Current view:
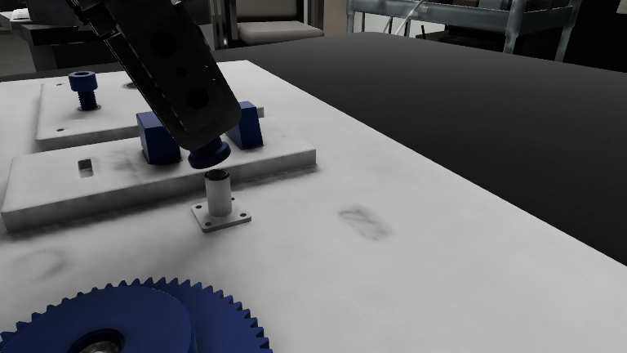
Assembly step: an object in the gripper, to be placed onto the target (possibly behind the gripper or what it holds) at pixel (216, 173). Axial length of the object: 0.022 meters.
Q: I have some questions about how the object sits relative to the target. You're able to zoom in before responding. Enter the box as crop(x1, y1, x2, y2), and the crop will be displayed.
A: crop(150, 100, 250, 200)
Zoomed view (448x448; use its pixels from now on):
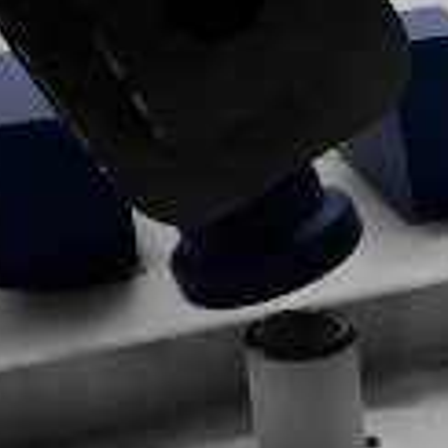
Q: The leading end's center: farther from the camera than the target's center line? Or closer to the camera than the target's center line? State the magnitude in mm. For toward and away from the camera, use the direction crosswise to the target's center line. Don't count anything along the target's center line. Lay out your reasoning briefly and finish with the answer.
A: Leading end at (275, 264), target at (299, 330)
Gap along the axis ≈ 4.5 mm
Pushed straight on, it lands at (280, 316)
Its miss has a component of 15.4 px farther from the camera
Scale that way ≈ 5.73 px/mm
Offset = 15.4 / 5.73 = 2.7 mm
Answer: 2.7 mm farther
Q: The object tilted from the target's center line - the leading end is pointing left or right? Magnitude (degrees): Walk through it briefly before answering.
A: Leading end at (275, 264)
10 mm back along its center line: (223, 147)
If it were straight, that would be at (262, 141)
The difference has a component of 39.2 px left
At about 14.04 px/mm, that's 39.2 / 14.04 = 2.8 mm
Its top leans asin(2.8 / 10) = 16° that way, so its leading end points right
Answer: 16° right
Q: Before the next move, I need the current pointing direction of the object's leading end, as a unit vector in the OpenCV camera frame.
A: [0.27, 0.85, 0.46]
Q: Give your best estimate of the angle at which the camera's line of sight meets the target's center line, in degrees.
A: 64
